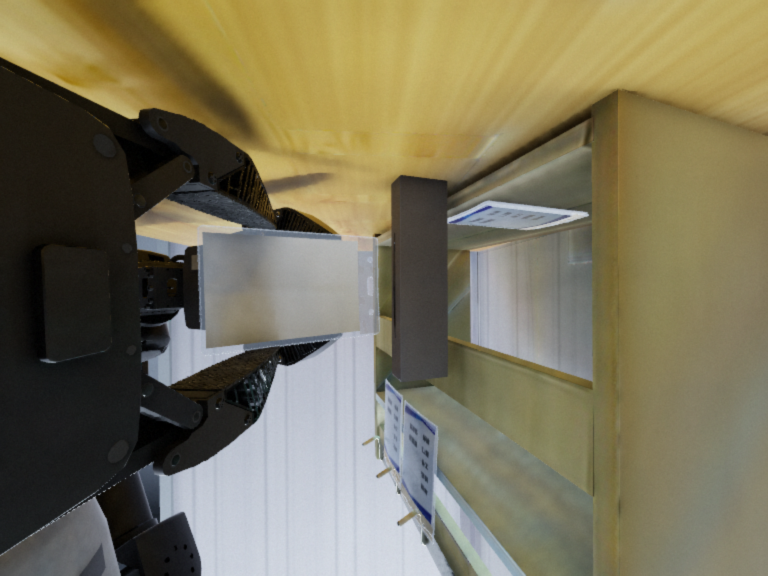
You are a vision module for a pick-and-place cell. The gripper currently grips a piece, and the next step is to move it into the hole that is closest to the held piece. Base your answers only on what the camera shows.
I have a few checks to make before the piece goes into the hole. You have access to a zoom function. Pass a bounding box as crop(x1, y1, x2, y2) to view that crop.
crop(140, 100, 480, 440)
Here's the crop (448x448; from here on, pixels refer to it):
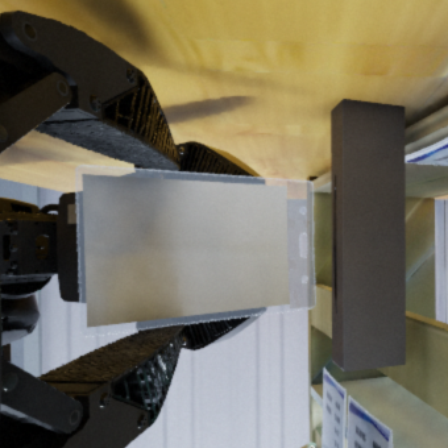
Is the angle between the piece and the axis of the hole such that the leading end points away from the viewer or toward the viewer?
Away
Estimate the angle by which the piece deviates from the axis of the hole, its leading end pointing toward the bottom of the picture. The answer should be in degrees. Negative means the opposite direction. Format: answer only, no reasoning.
-1.1
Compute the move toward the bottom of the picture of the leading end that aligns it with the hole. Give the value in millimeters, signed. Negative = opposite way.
0
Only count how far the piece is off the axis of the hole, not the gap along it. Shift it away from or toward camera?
Away
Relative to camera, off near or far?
Near
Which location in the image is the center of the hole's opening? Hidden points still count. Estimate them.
(335,244)
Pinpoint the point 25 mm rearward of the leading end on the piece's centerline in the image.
(275,245)
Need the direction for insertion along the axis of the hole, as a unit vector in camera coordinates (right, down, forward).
[0.95, -0.01, 0.32]
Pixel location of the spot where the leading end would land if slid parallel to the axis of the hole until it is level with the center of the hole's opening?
(347,244)
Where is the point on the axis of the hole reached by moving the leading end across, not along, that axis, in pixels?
(304,244)
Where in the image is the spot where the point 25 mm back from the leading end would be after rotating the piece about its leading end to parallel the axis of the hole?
(272,244)
